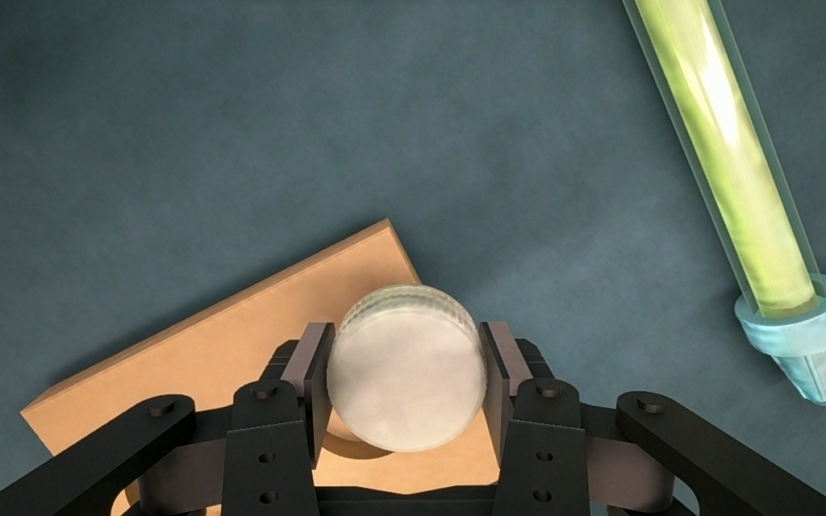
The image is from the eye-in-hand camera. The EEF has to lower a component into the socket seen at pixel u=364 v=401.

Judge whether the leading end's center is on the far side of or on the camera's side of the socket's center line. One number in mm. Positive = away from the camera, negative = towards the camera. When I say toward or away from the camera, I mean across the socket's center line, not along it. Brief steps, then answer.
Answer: Leading end at [407, 353], socket at [364, 401]
Gap along the axis ≈ 23.8 mm
Pushed straight in, it lands at [402, 323]
Its miss has a component of 75.1 px towards the camera
Scale that way ≈ 2.82 px/mm
Offset = 75.1 / 2.82 = 26.6 mm
So: -26.6
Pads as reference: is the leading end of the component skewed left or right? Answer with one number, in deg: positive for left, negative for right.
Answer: -1
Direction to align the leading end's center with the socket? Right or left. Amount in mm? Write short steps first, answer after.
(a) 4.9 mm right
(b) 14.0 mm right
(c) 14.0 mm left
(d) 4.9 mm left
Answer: Leading end at [407, 353], socket at [364, 401]
Gap along the axis ≈ 23.8 mm
Pushed straight in, it lands at [402, 323]
Its miss has a component of 42.9 px right
Scale that way ≈ 3.06 px/mm
Offset = 42.9 / 3.06 = 14.0 mm
So: c
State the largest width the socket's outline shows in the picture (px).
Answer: 132 px
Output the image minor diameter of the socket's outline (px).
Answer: 119 px
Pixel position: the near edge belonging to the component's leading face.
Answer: [404, 283]
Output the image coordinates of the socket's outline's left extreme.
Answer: [297, 406]
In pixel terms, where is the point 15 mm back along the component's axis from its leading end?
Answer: [406, 376]
